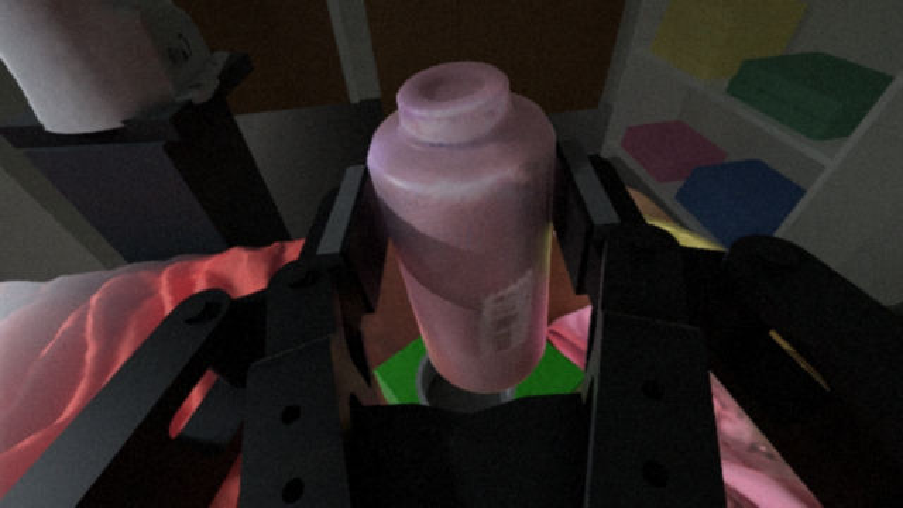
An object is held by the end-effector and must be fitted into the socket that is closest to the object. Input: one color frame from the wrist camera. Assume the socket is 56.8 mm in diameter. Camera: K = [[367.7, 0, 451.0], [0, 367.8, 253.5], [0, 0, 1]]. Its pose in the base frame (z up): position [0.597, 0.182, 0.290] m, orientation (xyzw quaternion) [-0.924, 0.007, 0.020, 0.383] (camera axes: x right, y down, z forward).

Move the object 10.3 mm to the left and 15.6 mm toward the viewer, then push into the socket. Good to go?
Not yet. That move goes the wrong way. Tilt the object's upper end 5° to the right and 4° away from the viewer, pivoting on its lower end. Shift the object 10.3 mm to the left and 15.6 mm away from the viewer. Then guide it straight in.
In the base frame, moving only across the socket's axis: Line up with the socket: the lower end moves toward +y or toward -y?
+y
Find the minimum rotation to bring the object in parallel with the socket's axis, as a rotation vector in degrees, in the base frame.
[-4, 5, 0]
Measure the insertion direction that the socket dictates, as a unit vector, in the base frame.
[0.00, 0.00, -1.00]
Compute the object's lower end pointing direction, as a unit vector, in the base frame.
[0.09, 0.06, -0.99]
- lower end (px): (485, 338)
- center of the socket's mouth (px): (465, 377)
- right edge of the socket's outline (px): (510, 378)
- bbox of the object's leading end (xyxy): [429, 291, 543, 394]
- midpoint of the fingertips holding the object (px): (463, 189)
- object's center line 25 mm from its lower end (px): (481, 309)
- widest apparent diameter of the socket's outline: 89 px
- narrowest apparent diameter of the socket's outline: 84 px
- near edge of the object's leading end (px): (486, 394)
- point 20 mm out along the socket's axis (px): (465, 361)
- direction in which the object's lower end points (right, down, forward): [0.13, 0.66, 0.74]
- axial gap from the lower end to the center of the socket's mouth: 71.6 mm
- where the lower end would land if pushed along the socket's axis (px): (482, 402)
